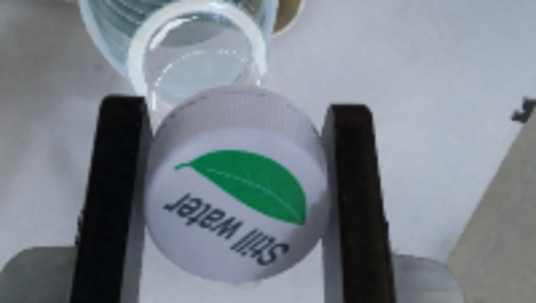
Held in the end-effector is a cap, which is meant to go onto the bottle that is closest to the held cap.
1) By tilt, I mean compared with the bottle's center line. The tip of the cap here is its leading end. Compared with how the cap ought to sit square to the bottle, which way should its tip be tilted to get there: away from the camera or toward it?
Toward it

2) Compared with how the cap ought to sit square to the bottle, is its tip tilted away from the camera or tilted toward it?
Away from the camera

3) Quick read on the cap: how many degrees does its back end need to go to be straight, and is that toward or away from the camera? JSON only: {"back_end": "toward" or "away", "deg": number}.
{"back_end": "away", "deg": 6}

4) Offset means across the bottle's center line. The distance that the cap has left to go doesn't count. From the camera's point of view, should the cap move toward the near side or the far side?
Toward the near side.

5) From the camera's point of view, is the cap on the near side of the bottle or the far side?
The far side.

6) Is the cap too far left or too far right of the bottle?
right

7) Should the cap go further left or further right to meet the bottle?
left

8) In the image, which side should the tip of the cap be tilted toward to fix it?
Left

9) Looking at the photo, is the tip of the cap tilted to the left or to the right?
To the right.
